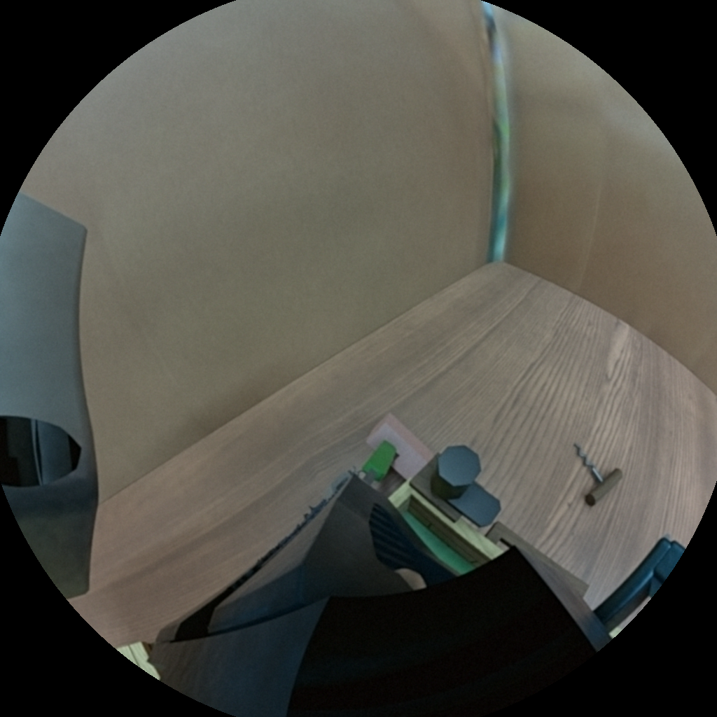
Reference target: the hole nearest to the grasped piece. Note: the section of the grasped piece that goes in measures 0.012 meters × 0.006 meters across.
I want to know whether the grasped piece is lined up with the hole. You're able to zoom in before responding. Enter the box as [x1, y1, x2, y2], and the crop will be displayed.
[330, 390, 430, 490]
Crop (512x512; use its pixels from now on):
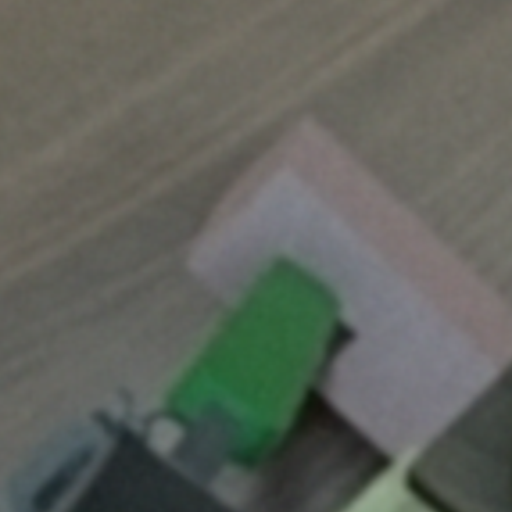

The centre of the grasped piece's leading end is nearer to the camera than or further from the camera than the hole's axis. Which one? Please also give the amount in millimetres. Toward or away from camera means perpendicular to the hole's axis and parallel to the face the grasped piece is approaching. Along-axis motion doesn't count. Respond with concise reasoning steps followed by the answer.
Leading end at (300, 290), hole at (309, 322)
Gap along the axis ≈ 3.7 mm
Pushed straight in, it lands at (302, 283)
Its miss has a component of 36.5 px nearer to the camera
Scale that way ≈ 6.42 px/mm
Offset = 36.5 / 6.42 = 5.7 mm
=> nearer, 5.7 mm

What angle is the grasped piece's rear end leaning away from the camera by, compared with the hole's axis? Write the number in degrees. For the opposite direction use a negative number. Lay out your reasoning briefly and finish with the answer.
Leading end at (300, 290)
50 mm back along its center line: (239, 389)
If it were straight, that would be at (267, 415)
The difference has a component of 19.1 px nearer to the camera
At about 8.42 px/mm, that's 19.1 / 8.42 = 2.3 mm
Its rear end leans asin(2.3 / 50) = 3° that way, so its leading end points further from the camera
=> -3

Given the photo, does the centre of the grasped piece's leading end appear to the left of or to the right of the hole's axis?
left

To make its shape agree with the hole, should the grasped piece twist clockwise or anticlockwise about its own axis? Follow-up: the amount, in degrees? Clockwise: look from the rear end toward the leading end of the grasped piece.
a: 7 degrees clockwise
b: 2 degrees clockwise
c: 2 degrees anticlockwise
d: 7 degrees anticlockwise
a

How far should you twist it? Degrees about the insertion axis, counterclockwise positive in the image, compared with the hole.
-7

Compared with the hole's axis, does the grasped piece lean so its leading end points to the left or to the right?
right

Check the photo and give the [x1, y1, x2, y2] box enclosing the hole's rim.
[259, 275, 359, 368]

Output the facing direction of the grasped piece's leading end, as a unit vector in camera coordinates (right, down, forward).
[0.24, 0.11, 0.96]
